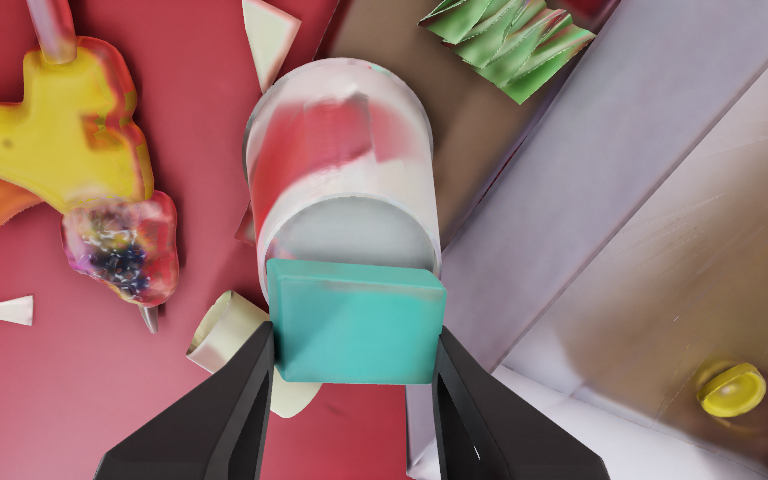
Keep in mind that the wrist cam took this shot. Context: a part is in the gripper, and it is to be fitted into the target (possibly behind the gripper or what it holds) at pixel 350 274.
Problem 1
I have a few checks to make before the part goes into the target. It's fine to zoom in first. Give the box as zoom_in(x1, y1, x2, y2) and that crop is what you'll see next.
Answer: zoom_in(210, 160, 520, 470)
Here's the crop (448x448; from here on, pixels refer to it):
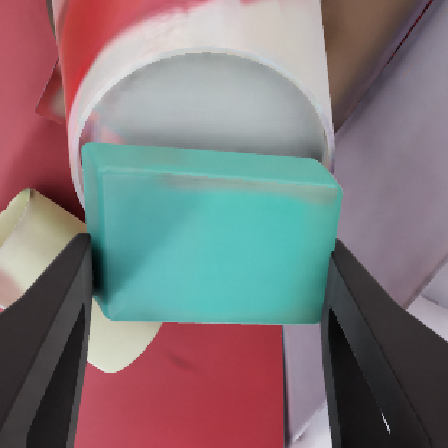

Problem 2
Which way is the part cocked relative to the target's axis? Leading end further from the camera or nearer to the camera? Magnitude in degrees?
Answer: nearer, 3°

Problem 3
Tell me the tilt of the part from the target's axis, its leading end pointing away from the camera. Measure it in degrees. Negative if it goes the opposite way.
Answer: -3

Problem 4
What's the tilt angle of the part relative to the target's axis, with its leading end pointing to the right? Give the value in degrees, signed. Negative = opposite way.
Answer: -1

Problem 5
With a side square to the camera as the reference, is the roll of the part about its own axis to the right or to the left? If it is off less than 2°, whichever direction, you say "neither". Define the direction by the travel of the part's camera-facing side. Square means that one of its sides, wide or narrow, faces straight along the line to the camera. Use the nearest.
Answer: neither

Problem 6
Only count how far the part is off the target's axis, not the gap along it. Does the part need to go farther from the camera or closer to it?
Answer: Closer to the camera, by 11.7 mm.

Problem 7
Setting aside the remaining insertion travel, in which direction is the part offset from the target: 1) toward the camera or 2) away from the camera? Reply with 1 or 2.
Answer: 2

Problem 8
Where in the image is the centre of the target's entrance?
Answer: [202, 165]

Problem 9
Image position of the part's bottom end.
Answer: [201, 224]

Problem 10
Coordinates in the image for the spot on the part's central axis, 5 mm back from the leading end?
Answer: [201, 240]

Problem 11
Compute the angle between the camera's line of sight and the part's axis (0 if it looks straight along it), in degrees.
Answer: 40°

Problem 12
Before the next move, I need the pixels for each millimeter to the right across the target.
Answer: 5.0

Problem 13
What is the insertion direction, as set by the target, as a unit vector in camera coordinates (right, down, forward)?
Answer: [-0.04, -0.51, 0.86]

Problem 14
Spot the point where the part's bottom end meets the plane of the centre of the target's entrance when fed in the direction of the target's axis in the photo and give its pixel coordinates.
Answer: [201, 212]

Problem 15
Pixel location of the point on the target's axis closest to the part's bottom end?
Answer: [202, 176]

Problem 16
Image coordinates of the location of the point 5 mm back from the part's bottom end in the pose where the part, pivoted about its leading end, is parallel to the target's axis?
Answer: [201, 239]
